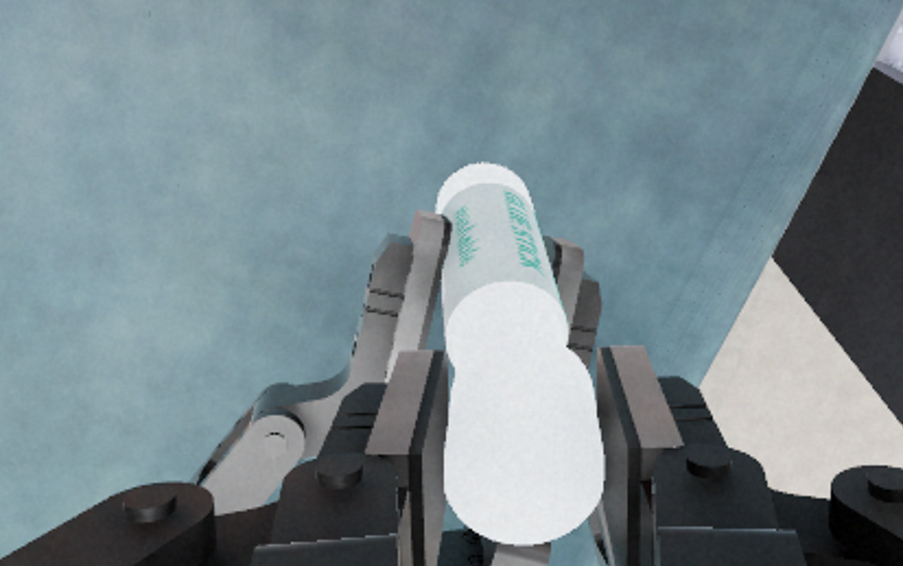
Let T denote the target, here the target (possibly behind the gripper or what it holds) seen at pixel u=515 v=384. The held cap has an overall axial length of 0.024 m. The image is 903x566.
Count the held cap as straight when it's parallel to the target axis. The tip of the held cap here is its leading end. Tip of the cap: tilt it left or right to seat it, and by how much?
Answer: Left by 4.2°

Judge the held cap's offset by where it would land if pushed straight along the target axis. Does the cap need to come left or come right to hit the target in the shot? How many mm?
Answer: Left, 1 mm

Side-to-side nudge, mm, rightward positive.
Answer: -1 mm

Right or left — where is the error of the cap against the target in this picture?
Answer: Right

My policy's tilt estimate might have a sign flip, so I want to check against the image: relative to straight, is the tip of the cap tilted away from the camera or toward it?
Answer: The tip is tilted away from the camera.

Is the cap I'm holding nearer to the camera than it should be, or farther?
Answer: It's nearer than it should be.
